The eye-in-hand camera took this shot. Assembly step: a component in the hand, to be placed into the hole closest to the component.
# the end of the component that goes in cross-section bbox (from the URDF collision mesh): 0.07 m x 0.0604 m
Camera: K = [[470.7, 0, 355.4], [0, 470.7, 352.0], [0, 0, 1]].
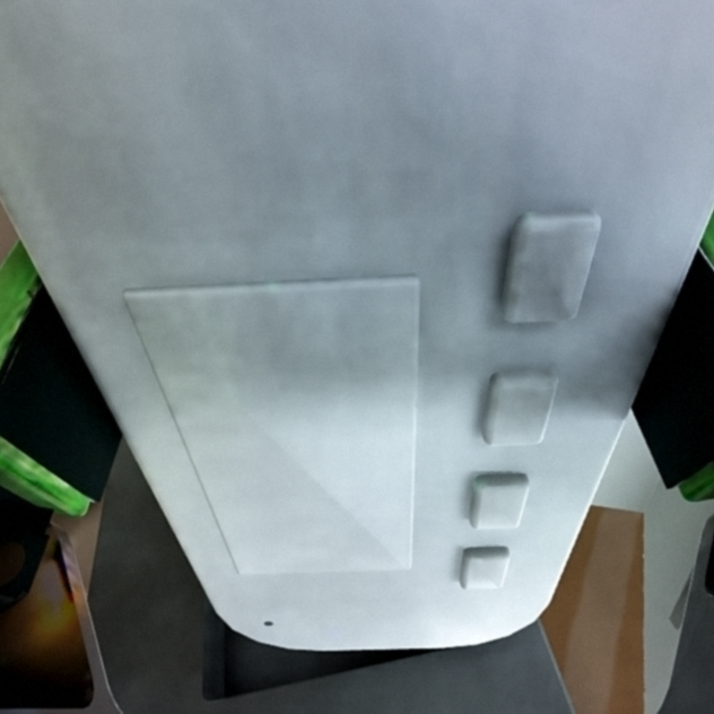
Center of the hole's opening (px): (325, 549)
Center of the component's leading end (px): (378, 534)
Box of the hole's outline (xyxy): [202, 438, 475, 703]
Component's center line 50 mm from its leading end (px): (371, 407)
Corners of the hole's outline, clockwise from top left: (207, 476), (415, 438), (475, 642), (202, 703)
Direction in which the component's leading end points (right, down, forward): [0.06, 0.79, 0.61]
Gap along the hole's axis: 12 mm
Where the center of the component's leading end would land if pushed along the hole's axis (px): (378, 546)
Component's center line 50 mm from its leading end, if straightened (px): (377, 451)
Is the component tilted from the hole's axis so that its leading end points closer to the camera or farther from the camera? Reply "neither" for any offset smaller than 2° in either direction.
Closer
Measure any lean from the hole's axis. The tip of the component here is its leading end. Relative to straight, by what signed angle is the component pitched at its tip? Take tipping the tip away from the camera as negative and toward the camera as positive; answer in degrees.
+13°
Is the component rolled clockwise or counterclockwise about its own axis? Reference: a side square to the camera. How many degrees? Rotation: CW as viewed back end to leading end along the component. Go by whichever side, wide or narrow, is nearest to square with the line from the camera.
0°
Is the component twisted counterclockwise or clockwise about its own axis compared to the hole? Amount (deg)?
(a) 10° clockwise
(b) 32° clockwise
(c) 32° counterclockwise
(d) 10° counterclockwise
a
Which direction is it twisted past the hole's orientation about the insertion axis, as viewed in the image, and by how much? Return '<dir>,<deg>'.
clockwise,10
